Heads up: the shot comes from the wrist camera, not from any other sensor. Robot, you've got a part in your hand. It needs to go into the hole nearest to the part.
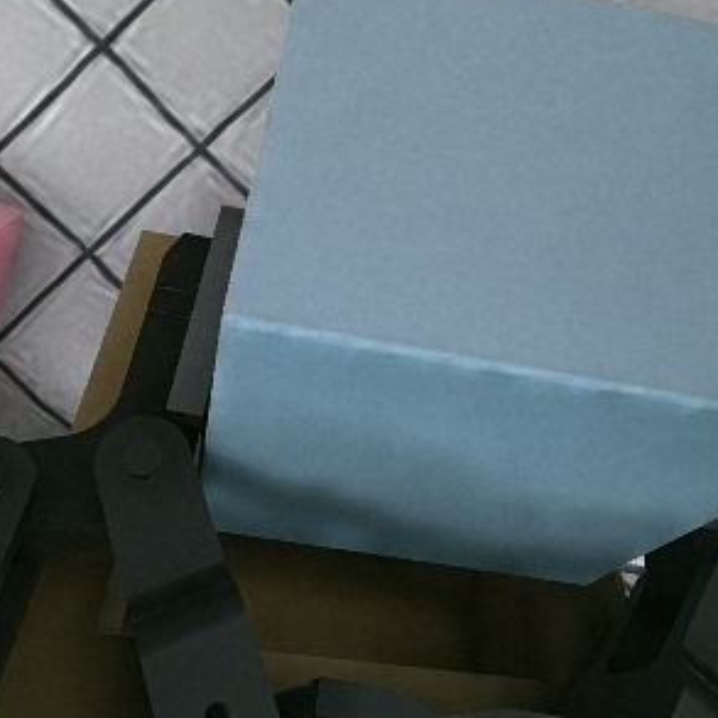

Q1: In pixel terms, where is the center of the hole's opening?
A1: (346, 453)
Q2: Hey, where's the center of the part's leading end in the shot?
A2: (403, 380)
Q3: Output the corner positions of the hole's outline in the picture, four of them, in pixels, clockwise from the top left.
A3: (187, 287), (507, 338), (570, 686), (95, 632)
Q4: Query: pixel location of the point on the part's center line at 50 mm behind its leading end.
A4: (484, 232)
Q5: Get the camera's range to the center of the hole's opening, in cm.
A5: 15.5 cm
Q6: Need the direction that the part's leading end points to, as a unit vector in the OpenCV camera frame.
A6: [-0.18, 0.58, 0.79]
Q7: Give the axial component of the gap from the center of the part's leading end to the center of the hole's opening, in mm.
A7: 8.4 mm
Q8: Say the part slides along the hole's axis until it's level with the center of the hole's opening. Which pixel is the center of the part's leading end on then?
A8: (394, 405)
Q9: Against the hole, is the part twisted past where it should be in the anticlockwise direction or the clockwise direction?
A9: clockwise
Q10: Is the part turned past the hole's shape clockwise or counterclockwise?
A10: clockwise
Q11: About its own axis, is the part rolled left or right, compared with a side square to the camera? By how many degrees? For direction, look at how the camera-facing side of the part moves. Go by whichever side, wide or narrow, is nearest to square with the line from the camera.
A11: Right, 23°
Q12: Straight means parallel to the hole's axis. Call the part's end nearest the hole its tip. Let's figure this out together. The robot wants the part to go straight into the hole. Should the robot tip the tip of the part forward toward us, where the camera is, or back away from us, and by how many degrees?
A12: Forward toward us, 12 degrees.
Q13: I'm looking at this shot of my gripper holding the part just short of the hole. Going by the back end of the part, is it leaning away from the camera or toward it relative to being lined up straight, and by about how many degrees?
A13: Toward the camera, 12°
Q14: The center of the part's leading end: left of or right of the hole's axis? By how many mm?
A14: Right, 5.5 mm
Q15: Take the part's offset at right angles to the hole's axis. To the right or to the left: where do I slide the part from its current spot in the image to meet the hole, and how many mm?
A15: To the left, 5.5 mm
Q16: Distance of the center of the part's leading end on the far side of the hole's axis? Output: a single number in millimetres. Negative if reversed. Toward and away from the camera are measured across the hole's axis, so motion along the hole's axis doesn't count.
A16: 15.8
